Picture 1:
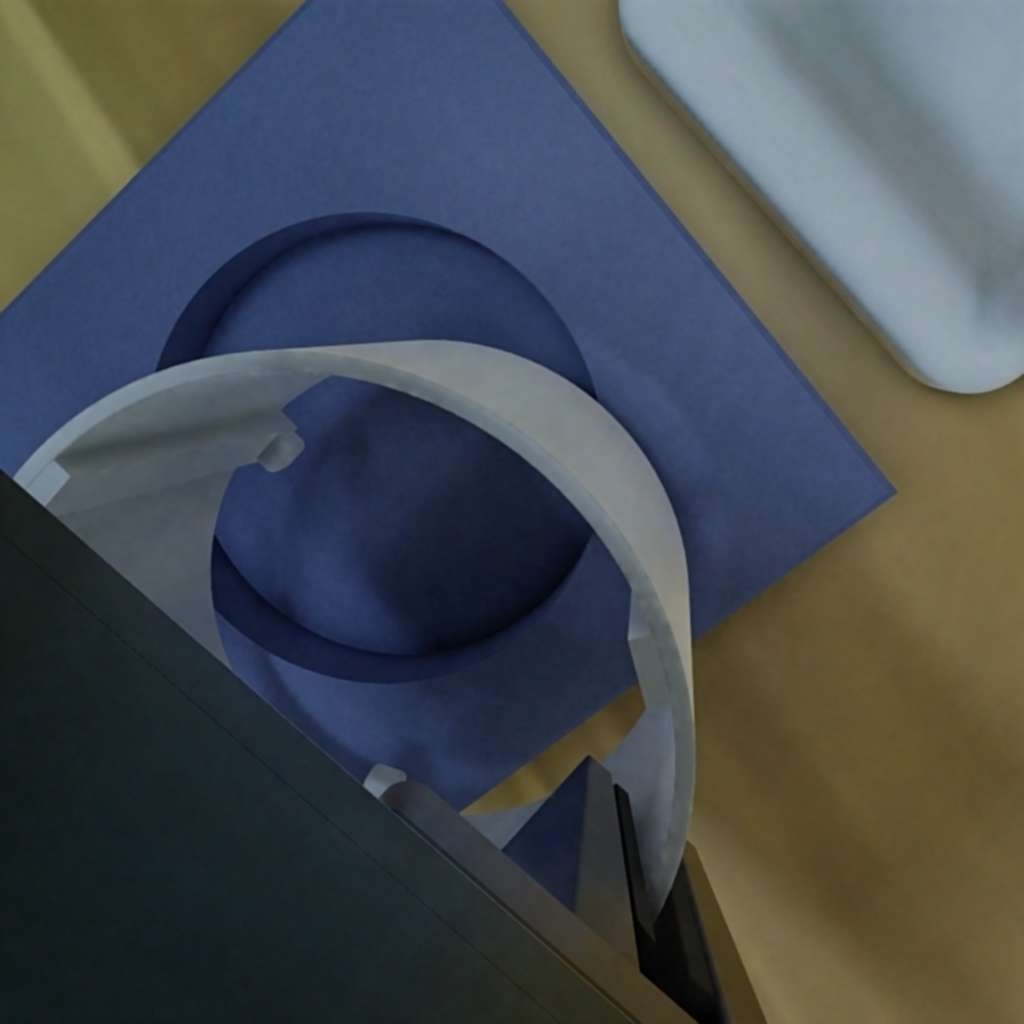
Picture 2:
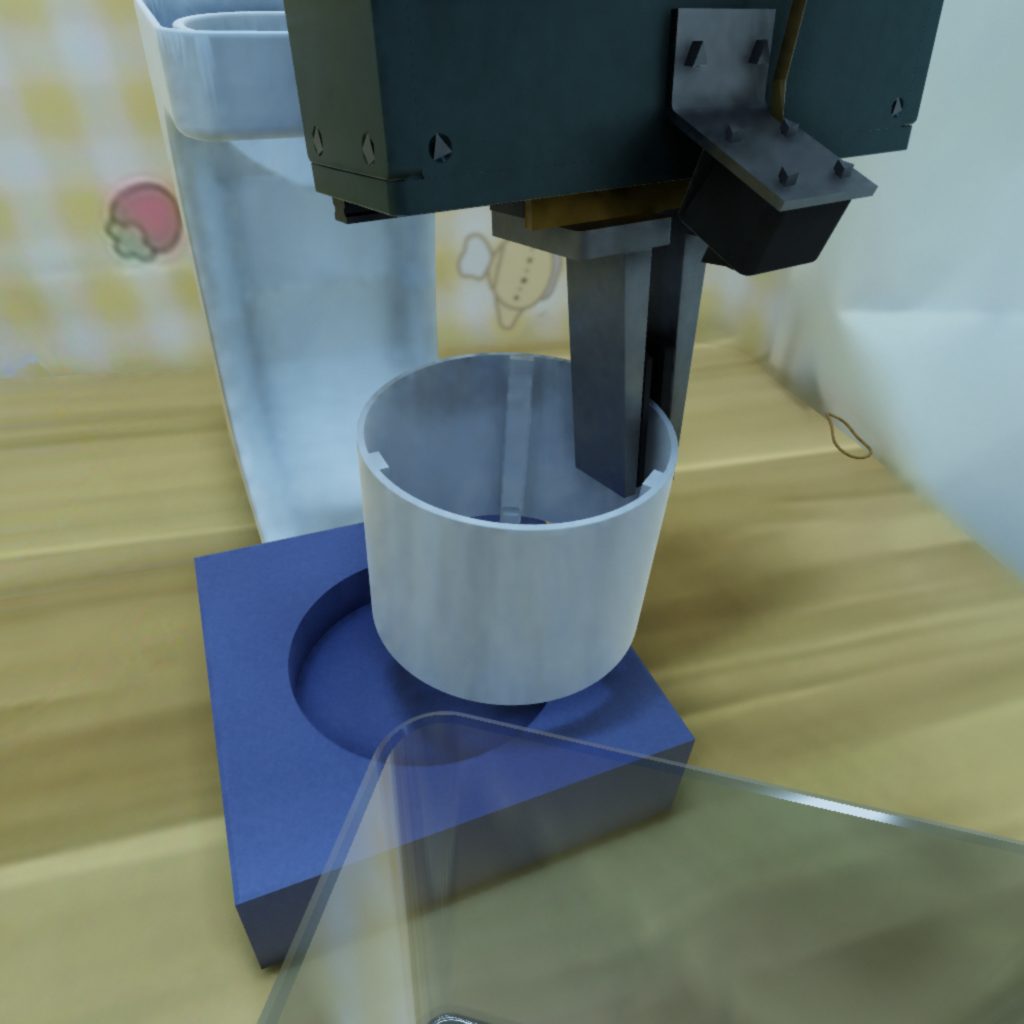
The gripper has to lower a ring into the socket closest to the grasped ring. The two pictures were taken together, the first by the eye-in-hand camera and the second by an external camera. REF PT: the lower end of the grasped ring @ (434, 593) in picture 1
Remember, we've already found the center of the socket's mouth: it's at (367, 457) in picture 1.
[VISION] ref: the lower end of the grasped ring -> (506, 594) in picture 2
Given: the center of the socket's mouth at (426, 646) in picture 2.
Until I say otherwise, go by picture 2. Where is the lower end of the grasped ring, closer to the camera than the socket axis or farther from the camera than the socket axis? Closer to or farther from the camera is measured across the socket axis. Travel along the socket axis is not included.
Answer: farther
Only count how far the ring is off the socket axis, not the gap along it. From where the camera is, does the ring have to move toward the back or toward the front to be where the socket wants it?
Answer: front
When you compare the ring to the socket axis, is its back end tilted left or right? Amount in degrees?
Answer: 0°
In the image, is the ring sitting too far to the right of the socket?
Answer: Yes
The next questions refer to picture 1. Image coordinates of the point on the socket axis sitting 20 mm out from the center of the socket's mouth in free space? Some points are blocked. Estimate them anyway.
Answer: (330, 472)
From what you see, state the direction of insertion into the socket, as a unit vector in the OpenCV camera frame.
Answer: [0.15, -0.17, 0.97]
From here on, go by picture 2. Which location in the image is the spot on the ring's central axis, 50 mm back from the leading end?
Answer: (515, 464)
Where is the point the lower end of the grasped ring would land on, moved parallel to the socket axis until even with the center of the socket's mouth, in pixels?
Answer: (503, 628)
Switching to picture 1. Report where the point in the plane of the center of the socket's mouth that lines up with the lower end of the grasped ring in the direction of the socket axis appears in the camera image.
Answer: (454, 572)
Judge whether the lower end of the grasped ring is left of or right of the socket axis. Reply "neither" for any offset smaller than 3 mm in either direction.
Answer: right
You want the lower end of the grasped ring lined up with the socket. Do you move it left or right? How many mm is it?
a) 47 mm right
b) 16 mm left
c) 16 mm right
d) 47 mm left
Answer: b
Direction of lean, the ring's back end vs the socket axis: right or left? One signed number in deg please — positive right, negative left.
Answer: 0
